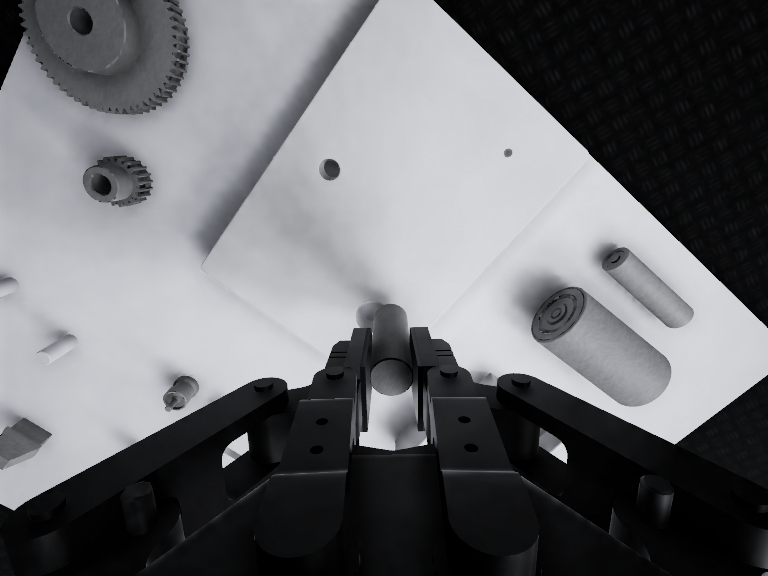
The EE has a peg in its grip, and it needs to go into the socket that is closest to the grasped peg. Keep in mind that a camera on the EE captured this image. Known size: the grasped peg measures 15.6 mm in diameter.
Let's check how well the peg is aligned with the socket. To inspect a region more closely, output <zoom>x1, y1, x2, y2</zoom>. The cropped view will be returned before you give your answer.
<zoom>330, 290, 460, 420</zoom>
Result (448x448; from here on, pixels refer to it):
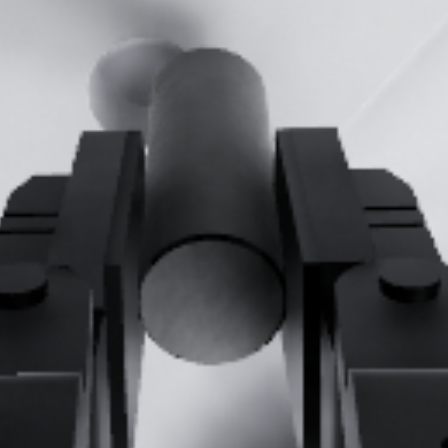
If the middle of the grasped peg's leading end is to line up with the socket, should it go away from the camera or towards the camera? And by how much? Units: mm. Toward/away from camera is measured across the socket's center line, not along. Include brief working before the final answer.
Leading end at [208, 99], socket at [146, 93]
Gap along the axis ≈ 10.3 mm
Pushed straight in, it lands at [208, 69]
Its miss has a component of 28.0 px towards the camera
Scale that way ≈ 6.46 px/mm
Offset = 28.0 / 6.46 = 4.3 mm
So: away, 4.3 mm
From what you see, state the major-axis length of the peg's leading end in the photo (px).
116 px
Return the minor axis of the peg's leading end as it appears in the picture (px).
105 px
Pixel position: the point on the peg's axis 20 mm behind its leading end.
[209, 169]
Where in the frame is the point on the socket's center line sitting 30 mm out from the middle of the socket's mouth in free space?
[136, 195]
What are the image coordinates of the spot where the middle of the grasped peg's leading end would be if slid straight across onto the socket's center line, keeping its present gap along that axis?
[143, 125]
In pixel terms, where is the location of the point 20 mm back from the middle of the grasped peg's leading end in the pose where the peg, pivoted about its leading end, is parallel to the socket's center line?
[208, 168]
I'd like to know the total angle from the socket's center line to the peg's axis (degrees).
0°
